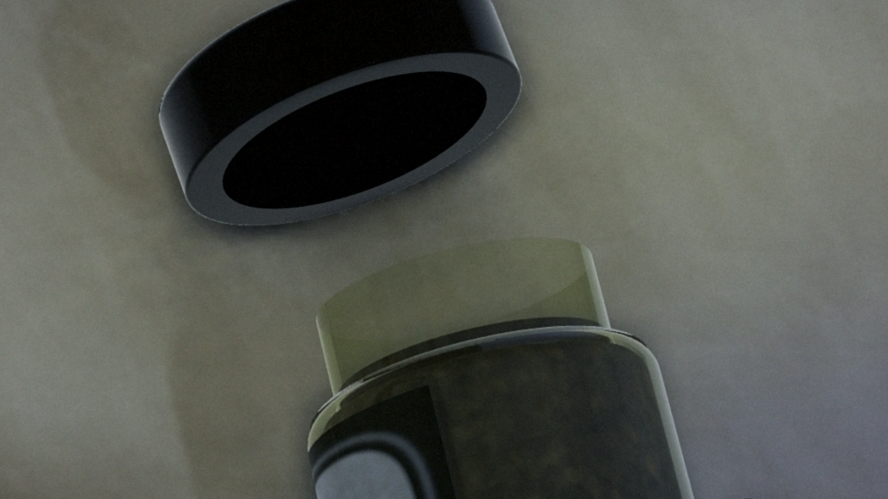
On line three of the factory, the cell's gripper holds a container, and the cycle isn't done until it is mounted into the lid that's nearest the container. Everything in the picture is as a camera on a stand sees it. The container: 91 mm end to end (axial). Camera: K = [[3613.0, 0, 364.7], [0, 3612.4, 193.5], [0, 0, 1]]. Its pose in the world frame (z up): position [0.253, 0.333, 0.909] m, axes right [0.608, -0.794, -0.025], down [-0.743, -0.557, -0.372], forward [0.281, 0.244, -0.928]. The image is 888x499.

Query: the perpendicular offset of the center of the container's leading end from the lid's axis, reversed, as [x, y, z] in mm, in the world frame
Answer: [-3.8, 2.5, -3.2]
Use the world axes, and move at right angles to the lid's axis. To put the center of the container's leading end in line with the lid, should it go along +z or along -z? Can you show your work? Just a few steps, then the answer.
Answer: Move right ≈ -4.9 mm, along [0.83, -0.55, 0.12]
Move to the far side ≈ 2.7 mm, along [0.10, -0.06, -0.99]
z: -4.9 × 0.12 + 2.7 × -0.99 = -3.3 mm
=> -z
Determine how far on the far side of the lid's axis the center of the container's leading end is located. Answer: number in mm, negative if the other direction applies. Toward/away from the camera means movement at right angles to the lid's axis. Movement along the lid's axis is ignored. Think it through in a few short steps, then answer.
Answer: Leading end at x=454, y=290, lid at x=355, y=141
Gap along the axis ≈ 23.8 mm
Pushed straight in, it lands at x=389, y=120
Its miss has a component of 7.9 px to the near side
Scale that way ≈ 2.95 px/mm
Offset = 7.9 / 2.95 = 2.7 mm
=> -2.7
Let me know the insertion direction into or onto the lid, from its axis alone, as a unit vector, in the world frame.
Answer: [0.55, 0.83, 0.01]
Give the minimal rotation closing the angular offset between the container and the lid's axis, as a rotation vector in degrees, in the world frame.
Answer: [-3, 2, 6]
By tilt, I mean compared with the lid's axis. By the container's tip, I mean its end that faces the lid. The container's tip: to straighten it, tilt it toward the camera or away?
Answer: Away, by 2°.
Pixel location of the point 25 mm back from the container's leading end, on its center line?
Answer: x=502, y=484
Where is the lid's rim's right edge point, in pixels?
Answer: x=487, y=91
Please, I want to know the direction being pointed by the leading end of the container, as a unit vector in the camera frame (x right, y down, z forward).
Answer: [-0.22, -0.92, 0.31]
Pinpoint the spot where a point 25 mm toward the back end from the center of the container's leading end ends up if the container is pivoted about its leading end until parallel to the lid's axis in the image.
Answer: x=524, y=475
